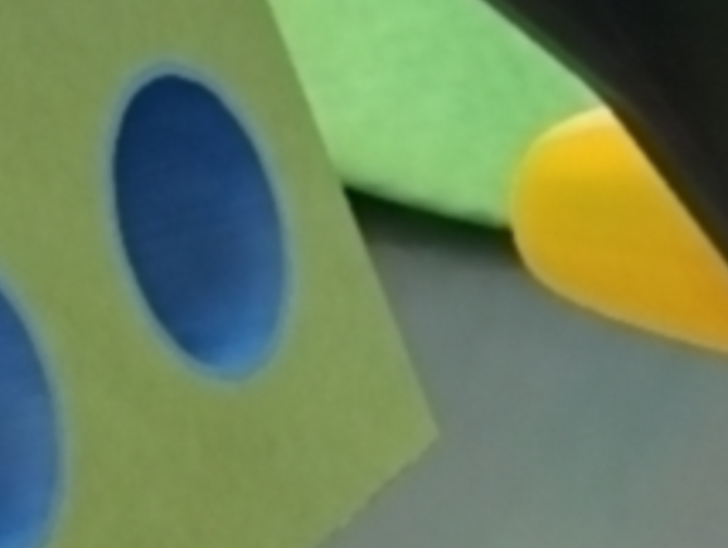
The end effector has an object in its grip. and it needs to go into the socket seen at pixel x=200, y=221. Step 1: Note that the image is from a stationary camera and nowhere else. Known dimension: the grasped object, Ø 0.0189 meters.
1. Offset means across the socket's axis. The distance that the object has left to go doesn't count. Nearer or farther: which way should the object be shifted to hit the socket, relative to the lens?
Nearer
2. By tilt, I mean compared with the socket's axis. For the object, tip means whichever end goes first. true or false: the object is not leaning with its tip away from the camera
true
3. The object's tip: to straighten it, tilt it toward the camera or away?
Away, by 4°.
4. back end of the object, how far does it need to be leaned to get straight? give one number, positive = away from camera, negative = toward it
-4°
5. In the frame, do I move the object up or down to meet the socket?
up
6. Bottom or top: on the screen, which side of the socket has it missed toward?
bottom
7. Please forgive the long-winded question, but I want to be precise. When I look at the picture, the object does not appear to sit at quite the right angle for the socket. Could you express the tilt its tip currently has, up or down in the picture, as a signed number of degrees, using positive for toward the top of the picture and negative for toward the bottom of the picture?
+16°
